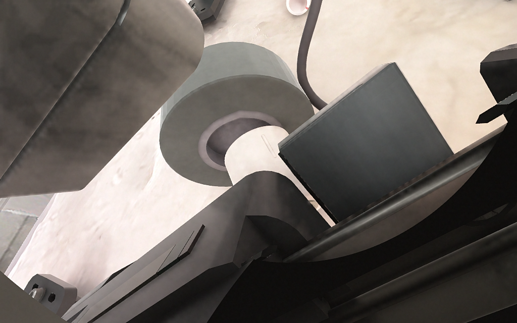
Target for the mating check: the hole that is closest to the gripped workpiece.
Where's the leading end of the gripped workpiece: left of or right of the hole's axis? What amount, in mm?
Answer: right, 7.6 mm

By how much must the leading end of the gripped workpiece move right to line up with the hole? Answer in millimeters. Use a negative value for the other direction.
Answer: -7.6

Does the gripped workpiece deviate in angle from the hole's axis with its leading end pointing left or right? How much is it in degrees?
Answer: left, 9°

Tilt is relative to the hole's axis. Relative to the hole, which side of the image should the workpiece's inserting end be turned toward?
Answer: Right

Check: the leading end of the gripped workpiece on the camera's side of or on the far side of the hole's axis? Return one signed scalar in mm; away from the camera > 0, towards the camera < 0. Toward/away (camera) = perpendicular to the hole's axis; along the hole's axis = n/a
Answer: 1.6

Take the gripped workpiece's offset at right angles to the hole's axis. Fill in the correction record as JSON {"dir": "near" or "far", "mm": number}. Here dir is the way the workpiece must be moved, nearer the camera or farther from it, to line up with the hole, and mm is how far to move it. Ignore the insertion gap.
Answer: {"dir": "near", "mm": 1.6}
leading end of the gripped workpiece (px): (257, 151)
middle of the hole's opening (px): (242, 146)
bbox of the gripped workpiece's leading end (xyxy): [223, 124, 288, 172]
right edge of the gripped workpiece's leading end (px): (288, 137)
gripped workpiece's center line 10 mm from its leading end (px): (264, 164)
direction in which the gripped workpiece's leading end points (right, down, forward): [-0.39, -0.76, 0.53]
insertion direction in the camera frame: [-0.23, -0.78, 0.59]
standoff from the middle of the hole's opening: 5.6 mm
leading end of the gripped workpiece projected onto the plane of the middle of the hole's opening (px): (255, 144)
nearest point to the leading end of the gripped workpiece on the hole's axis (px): (244, 153)
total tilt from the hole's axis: 10°
